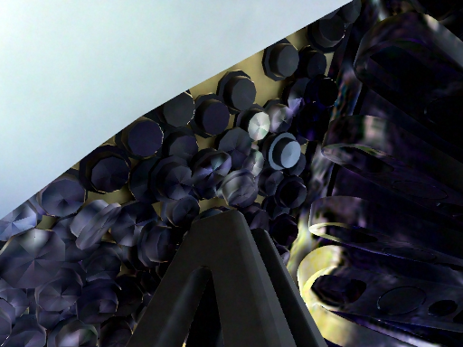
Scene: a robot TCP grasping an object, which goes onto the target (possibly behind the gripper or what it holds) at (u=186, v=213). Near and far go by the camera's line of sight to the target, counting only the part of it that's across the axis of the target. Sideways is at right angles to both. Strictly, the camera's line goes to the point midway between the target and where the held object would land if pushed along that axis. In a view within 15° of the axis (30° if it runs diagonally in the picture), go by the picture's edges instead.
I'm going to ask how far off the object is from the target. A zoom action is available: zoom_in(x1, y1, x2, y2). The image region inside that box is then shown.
zoom_in(140, 170, 240, 270)
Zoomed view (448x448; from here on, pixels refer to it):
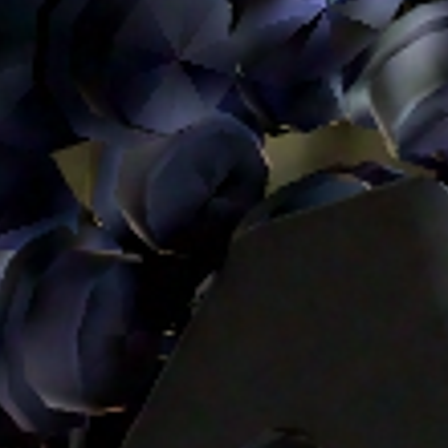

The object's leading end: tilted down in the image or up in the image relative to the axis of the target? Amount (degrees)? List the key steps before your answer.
Leading end at (303, 264)
10 mm back along its center line: (392, 347)
If it were straight, that would be at (395, 341)
The difference has a component of 6.5 px down in the image
At about 17.33 px/mm, that's 6.5 / 17.33 = 0.4 mm
Its tail end leans asin(0.4 / 10) = 2° that way, so its leading end points up in the image
Answer: 2° up

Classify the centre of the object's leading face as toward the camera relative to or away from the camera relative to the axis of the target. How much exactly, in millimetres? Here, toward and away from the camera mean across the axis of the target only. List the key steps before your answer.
Leading end at (303, 264), target at (210, 195)
Gap along the axis ≈ 7.0 mm
Pushed straight on, it lands at (246, 217)
Its miss has a component of 41.0 px away from the camera
Scale that way ≈ 11.4 px/mm
Offset = 41.0 / 11.4 = 3.6 mm
Answer: 3.6 mm away

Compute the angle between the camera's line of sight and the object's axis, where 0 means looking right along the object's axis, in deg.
46

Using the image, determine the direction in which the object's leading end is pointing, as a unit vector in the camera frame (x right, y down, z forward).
[-0.58, -0.37, 0.73]

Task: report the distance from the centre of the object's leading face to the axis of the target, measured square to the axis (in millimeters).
3.6
